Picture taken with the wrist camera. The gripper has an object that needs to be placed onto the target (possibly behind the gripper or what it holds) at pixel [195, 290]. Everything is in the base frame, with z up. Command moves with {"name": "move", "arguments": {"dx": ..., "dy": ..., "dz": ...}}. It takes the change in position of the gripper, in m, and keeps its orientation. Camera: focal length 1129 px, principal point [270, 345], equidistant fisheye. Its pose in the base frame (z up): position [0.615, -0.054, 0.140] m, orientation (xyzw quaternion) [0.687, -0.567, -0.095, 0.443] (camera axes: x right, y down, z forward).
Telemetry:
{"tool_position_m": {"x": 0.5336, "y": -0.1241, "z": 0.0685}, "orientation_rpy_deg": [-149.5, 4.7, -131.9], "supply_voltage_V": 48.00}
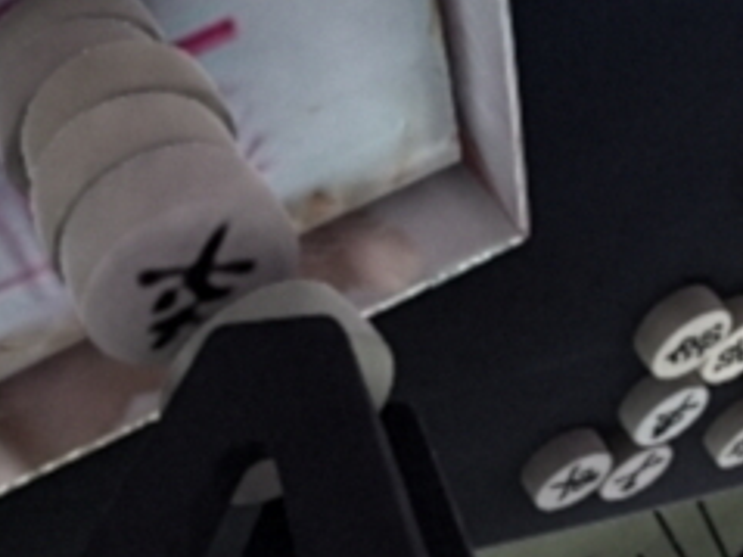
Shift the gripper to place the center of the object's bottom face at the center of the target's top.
{"name": "move", "arguments": {"dx": 0.0075, "dy": 0.0082, "dz": -0.0049}}
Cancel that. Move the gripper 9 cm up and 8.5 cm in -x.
{"name": "move", "arguments": {"dx": -0.0850, "dy": 0.0000, "dz": 0.0900}}
